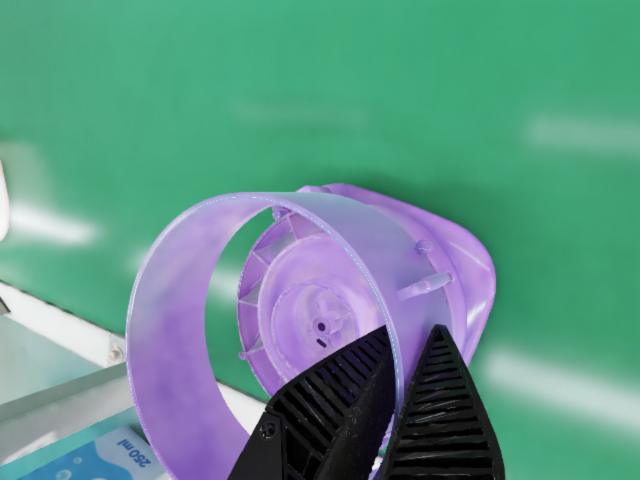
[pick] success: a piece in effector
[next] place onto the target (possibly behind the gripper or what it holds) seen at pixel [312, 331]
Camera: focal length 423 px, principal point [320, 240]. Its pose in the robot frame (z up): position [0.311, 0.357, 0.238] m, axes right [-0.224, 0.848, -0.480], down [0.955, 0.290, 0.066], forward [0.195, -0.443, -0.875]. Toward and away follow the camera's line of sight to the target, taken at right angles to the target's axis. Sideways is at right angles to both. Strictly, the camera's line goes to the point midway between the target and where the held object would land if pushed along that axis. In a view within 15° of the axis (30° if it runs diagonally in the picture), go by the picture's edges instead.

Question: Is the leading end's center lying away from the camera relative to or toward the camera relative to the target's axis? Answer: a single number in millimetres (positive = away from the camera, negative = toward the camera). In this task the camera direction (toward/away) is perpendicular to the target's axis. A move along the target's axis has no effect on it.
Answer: -8.4

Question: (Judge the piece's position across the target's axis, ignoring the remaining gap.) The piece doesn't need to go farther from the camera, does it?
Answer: Yes, it does.

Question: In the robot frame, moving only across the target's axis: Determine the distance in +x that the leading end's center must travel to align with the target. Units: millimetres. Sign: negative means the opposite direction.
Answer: 5.9

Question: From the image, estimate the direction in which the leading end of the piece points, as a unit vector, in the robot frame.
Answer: [0.07, 0.01, -1.00]

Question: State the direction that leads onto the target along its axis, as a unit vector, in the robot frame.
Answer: [0.00, 0.00, -1.00]

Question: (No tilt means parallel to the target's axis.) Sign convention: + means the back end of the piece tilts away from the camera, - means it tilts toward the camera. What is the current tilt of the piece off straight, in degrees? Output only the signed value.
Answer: -2

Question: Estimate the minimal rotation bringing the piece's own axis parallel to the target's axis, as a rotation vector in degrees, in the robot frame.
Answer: [-1, 4, 0]
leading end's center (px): [308, 334]
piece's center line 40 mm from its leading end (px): [253, 355]
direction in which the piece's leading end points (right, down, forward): [0.47, 0.00, 0.88]
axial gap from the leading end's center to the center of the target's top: 16.5 mm
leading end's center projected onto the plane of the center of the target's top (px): [325, 325]
